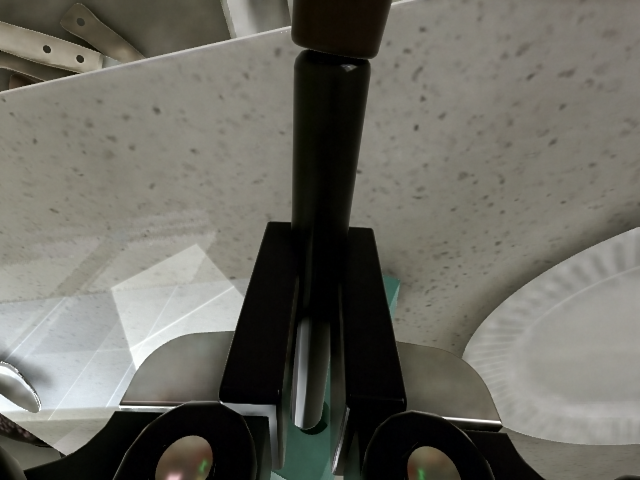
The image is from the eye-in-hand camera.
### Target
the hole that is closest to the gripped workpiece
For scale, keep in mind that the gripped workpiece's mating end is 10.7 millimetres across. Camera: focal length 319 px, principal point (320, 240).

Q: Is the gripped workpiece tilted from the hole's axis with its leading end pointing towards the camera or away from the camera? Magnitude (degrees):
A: away, 1°

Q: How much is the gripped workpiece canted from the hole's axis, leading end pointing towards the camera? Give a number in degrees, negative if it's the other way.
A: -1

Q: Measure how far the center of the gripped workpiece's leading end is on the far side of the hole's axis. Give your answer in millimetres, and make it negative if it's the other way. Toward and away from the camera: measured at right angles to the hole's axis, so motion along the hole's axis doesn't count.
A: -6

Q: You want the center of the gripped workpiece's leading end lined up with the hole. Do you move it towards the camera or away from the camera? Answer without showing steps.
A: away

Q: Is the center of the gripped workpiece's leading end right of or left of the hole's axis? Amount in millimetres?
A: left, 2 mm

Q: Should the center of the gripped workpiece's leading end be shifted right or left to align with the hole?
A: right

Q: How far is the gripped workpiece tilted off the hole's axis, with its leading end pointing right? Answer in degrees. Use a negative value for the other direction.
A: -4

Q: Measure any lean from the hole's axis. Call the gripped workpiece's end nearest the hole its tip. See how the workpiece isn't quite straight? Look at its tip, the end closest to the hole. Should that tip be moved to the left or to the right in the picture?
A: Right

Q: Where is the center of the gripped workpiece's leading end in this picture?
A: (305, 413)

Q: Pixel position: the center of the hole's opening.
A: (312, 414)

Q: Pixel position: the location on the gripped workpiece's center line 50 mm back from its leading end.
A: (312, 311)

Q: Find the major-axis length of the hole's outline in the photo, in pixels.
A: 38 px

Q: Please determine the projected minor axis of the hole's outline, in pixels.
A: 36 px

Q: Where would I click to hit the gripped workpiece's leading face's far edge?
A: (304, 398)

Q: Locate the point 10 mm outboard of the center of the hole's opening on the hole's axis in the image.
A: (311, 401)

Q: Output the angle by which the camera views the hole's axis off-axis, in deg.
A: 25°

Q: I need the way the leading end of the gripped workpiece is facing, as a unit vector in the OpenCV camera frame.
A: [-0.06, 0.80, 0.60]

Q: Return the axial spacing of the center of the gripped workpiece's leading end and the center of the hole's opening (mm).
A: 14 mm

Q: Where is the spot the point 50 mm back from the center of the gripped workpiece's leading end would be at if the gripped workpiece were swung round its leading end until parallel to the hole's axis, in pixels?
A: (296, 309)

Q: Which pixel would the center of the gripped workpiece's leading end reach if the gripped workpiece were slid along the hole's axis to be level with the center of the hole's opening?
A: (306, 433)

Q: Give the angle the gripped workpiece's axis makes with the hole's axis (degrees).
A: 4°
